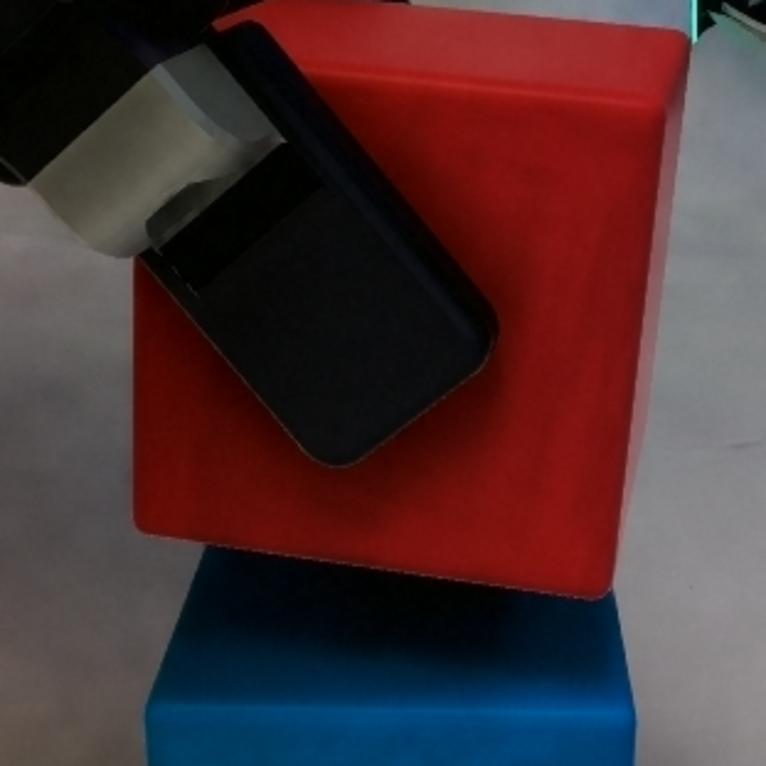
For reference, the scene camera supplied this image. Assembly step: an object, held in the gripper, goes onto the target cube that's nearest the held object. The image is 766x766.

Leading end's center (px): [412, 479]
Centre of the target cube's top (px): [399, 601]
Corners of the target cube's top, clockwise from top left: [213, 514], [604, 519], [637, 713], [137, 705]
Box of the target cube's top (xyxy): [137, 514, 637, 713]
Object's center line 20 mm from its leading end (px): [424, 311]
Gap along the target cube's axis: 14 mm
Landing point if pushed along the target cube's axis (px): [412, 590]
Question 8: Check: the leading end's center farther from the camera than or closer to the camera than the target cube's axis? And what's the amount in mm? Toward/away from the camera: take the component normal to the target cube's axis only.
3 mm farther
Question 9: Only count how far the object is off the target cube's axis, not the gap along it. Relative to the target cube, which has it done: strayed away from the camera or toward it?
away
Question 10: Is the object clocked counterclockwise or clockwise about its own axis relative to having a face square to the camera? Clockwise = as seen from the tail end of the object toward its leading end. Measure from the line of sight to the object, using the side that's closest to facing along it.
Clockwise
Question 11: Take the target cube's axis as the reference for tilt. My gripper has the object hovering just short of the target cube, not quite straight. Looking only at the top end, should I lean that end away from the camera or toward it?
Away from the camera.
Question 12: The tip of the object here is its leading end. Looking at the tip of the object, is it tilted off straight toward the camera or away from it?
Away
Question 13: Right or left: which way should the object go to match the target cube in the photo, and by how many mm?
Left, 2 mm
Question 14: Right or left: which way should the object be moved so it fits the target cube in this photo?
left
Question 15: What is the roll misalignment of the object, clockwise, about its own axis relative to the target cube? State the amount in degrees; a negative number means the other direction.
9
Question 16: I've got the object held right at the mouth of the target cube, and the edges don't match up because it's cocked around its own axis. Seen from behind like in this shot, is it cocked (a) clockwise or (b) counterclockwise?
a
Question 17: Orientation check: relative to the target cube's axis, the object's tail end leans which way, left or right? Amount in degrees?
4° right
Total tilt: 4°
